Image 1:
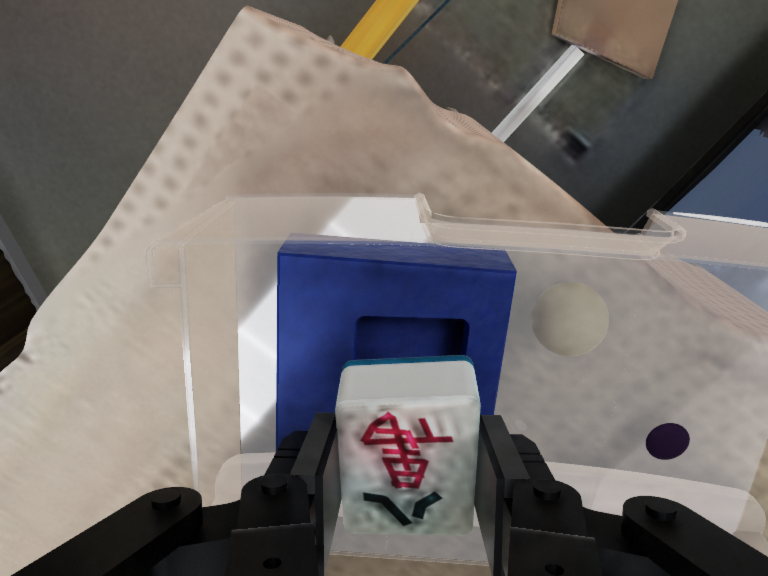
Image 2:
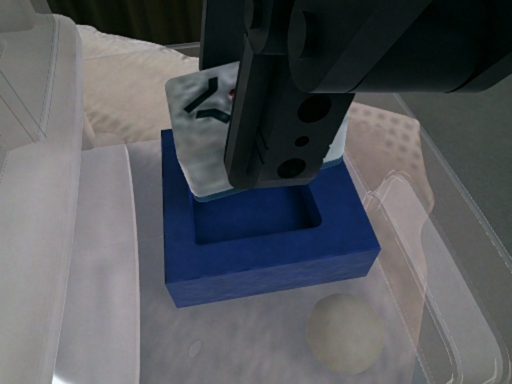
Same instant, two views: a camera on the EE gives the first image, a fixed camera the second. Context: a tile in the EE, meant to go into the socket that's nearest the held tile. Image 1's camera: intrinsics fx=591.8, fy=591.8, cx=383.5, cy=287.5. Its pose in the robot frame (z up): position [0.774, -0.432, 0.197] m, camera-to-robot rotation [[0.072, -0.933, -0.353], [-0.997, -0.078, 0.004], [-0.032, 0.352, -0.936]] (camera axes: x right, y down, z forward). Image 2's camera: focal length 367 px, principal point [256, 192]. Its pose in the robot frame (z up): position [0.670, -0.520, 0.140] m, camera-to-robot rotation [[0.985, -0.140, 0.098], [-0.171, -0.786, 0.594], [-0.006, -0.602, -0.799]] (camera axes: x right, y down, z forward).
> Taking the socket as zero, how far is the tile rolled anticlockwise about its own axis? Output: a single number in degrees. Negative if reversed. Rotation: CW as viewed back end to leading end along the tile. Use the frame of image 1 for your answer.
5
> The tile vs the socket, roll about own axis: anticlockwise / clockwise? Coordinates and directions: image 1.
Anticlockwise
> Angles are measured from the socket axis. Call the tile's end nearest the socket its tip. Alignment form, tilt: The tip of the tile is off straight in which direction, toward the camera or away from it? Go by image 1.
The tip is off straight by 6° toward the camera.
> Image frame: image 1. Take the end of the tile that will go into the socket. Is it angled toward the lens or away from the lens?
Toward the lens
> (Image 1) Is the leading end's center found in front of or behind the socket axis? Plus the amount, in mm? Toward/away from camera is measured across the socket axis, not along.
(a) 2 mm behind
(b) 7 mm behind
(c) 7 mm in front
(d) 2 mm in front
d
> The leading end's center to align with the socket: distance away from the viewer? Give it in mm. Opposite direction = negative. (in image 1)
2
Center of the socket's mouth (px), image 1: [406, 381]
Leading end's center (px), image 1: [407, 422]
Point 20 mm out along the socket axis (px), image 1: [407, 416]
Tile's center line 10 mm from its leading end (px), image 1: [407, 447]
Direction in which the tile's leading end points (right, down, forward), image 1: [0.03, -0.45, 0.89]
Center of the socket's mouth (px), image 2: [251, 195]
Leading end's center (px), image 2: [256, 143]
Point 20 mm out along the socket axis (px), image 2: [250, 158]
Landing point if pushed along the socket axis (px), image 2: [256, 194]
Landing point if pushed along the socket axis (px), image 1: [407, 374]
